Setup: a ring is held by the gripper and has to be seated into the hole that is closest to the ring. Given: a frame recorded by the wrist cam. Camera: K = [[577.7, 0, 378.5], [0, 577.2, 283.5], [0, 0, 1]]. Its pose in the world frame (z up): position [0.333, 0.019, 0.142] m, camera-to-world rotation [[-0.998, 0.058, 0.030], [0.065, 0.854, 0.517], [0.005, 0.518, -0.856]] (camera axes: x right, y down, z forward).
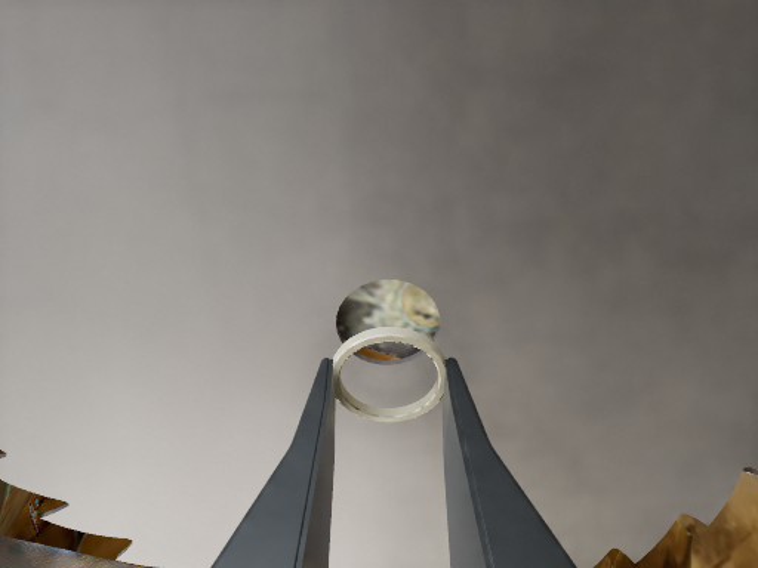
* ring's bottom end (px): [388, 372]
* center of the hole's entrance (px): [388, 324]
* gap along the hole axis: 21.5 mm
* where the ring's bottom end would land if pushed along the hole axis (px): [387, 325]

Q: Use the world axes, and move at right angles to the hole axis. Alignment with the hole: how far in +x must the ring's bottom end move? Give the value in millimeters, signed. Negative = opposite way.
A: -0.2

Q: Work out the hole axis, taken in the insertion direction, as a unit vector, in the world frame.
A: [0.00, 0.00, -1.00]

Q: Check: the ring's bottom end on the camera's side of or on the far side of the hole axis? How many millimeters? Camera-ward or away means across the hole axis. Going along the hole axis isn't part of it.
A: 0.3 mm to the far side

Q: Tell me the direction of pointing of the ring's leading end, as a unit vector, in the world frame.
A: [-0.01, -0.03, -1.00]
